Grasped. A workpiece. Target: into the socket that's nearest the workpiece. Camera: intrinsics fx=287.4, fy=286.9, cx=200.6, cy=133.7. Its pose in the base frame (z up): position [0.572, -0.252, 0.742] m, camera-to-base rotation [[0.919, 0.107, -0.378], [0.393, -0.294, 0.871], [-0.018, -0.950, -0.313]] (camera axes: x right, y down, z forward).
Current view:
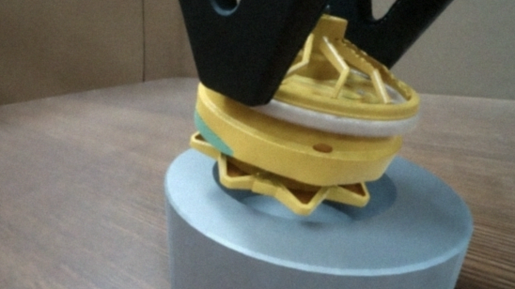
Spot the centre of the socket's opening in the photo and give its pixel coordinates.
(296, 171)

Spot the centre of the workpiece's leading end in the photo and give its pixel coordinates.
(277, 151)

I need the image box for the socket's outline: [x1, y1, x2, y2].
[213, 143, 396, 222]

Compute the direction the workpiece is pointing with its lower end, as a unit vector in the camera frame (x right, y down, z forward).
[-0.15, 0.86, 0.49]

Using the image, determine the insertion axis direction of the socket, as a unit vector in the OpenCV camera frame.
[0.02, 0.95, 0.31]

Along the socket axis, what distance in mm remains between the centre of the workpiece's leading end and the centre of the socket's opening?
9.0 mm

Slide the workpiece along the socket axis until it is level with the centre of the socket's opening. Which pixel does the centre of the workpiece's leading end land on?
(275, 179)

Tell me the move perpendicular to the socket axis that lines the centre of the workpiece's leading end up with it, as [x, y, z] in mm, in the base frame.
[5.1, 7.8, 0.0]

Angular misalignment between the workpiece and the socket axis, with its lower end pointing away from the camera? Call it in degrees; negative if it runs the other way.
8

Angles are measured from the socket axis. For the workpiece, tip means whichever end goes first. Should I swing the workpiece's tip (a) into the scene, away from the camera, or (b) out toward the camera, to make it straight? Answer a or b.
b

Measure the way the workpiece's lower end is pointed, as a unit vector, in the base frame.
[-0.23, 0.11, -0.97]

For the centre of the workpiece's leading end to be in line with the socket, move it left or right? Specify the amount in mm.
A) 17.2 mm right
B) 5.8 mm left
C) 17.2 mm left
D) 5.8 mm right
D

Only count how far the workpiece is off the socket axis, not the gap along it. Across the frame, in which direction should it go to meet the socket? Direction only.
right

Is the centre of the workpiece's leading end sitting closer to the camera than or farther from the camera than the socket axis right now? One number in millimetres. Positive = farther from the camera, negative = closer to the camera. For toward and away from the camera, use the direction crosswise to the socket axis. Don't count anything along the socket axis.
-7.2
